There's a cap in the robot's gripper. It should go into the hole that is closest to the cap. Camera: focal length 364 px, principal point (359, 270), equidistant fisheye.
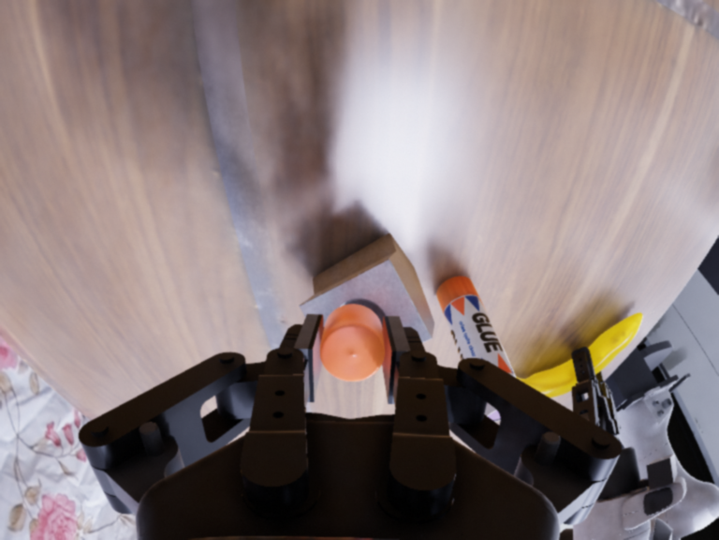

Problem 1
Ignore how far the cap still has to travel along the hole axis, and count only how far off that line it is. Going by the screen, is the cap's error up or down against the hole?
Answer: The error is up on the screen.

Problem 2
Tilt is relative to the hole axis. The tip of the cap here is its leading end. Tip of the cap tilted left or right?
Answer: Left

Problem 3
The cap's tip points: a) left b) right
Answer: a

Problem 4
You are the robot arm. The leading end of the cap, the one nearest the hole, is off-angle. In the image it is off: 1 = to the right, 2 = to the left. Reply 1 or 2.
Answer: 2
